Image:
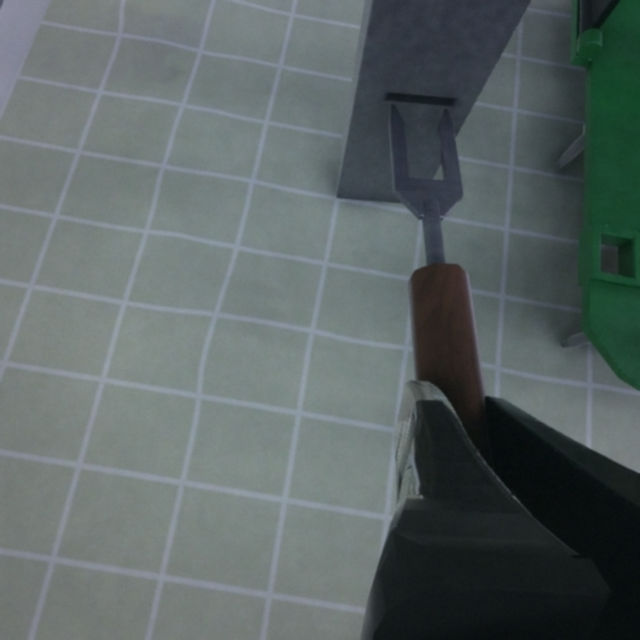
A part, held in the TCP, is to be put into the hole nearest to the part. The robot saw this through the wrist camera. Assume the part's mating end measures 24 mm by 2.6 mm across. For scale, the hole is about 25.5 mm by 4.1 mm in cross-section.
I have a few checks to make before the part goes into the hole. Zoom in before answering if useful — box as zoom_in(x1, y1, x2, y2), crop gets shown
zoom_in(290, 0, 620, 330)
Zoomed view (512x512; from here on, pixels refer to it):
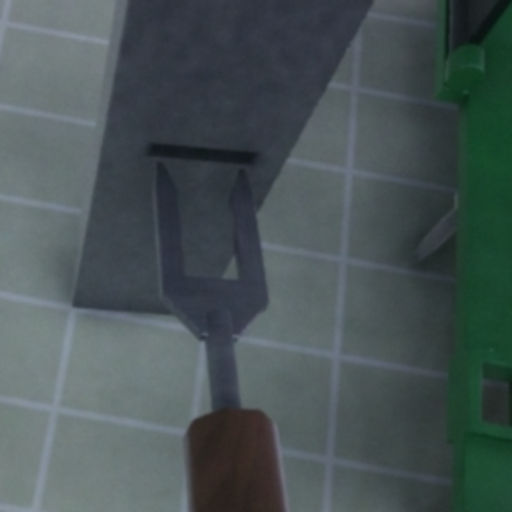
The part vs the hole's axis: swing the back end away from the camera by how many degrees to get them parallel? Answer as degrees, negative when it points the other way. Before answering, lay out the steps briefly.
If it were straight, the part would be seen about 50° from end-on
It's seen about 41° from end-on
Its back end leans 50 - 41 = 9° closer to the camera, so its leading end points farther from the camera
Answer: 9
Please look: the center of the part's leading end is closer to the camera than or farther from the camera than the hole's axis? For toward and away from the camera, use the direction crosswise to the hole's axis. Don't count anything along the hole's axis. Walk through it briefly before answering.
Leading end at (200, 169), hole at (202, 154)
Gap along the axis ≈ 2.7 mm
Pushed straight in, it lands at (200, 159)
Its miss has a component of 5.4 px farther from the camera
Scale that way ≈ 2.94 px/mm
Offset = 5.4 / 2.94 = 1.8 mm
Answer: Farther
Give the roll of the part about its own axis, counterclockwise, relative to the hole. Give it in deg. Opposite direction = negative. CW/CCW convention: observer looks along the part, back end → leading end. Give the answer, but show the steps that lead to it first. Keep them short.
Across its leading end, its midline runs from (155, 165) to (244, 172)
Matched to the hole, that would run from (155, 166) to (245, 172)
So it's rolled about 1° clockwise
Answer: -1
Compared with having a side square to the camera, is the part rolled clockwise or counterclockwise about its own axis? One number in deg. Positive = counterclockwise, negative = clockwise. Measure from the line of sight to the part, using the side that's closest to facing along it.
-21
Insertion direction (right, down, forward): [0.05, -0.97, 0.25]
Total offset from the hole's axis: 1.9 mm
